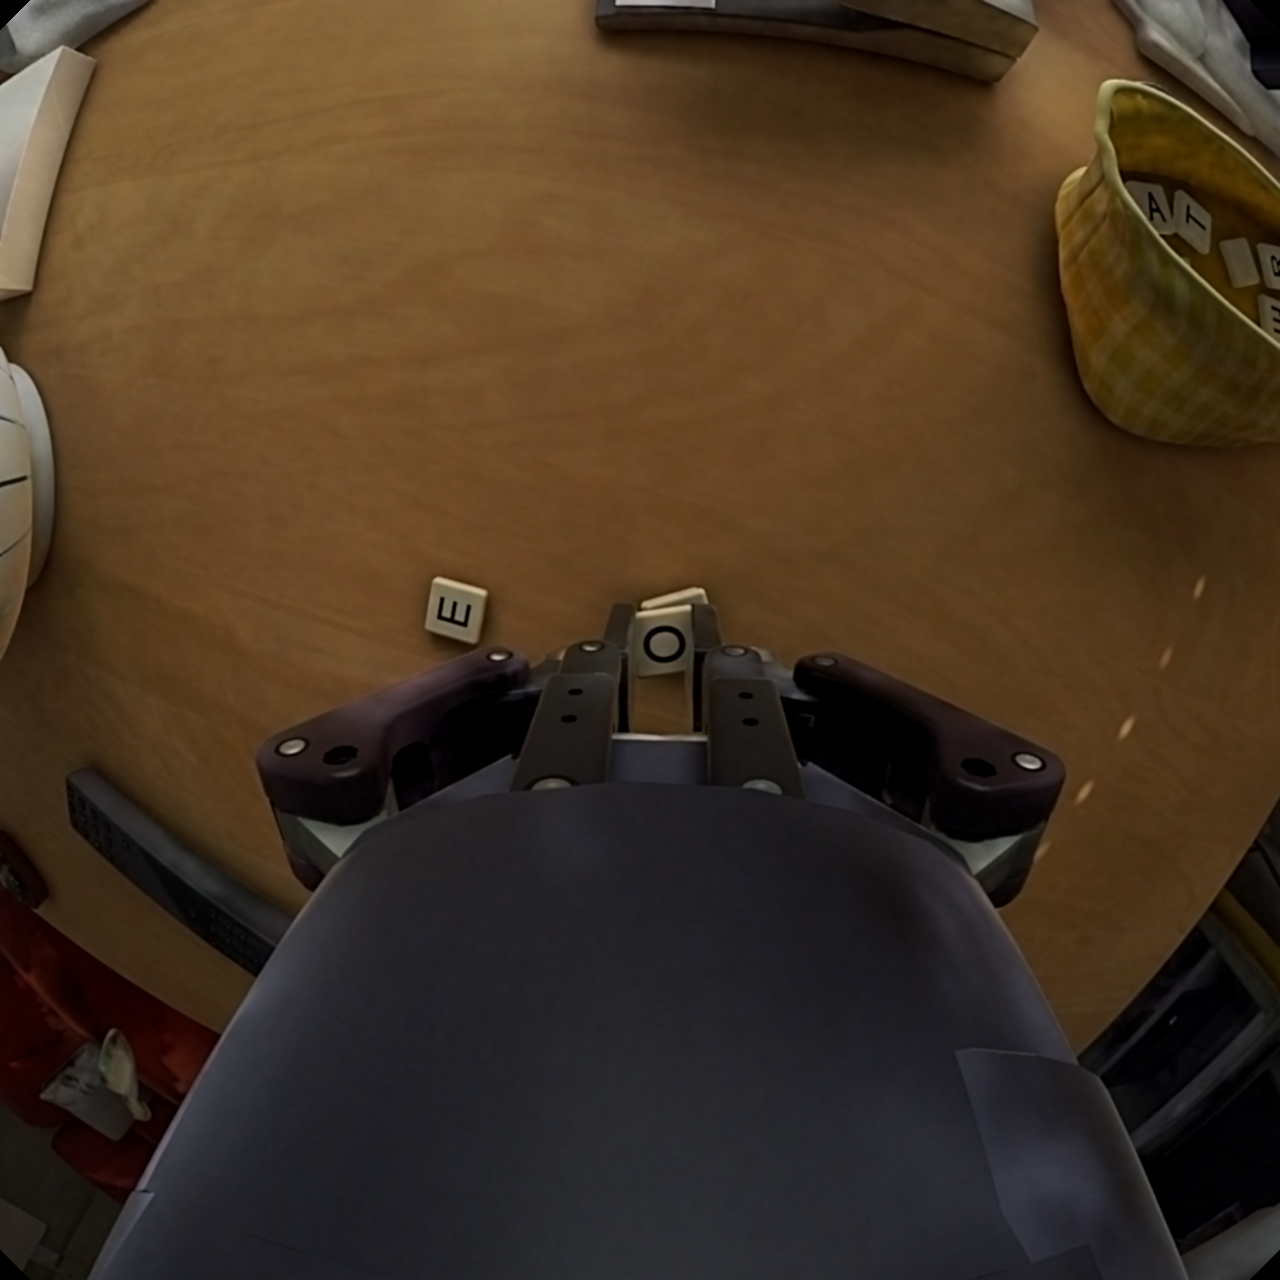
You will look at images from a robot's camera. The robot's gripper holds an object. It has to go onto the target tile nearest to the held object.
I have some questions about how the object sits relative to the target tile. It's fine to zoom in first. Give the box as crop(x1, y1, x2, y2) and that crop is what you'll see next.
crop(560, 520, 770, 730)
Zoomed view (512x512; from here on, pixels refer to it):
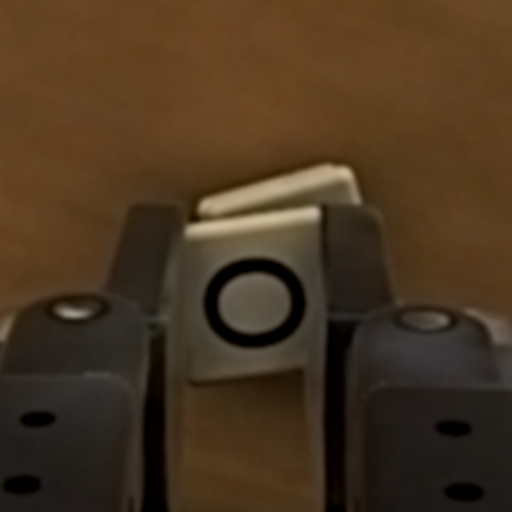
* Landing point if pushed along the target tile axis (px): (255, 258)
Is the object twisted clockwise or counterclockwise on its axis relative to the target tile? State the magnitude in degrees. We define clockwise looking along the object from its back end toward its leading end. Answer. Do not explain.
8° clockwise
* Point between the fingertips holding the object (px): (254, 290)
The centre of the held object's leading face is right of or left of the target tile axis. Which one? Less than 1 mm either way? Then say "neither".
Left
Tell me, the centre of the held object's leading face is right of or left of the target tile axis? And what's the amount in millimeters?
5.3 mm left
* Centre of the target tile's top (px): (298, 260)
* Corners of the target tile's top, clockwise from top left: (203, 210), (351, 169), (390, 309), (246, 347)
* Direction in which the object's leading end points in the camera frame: [0.05, -0.27, 0.96]
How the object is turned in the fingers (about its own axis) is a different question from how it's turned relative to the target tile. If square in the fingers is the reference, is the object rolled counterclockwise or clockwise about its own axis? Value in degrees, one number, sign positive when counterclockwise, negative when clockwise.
+10
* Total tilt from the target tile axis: 4°
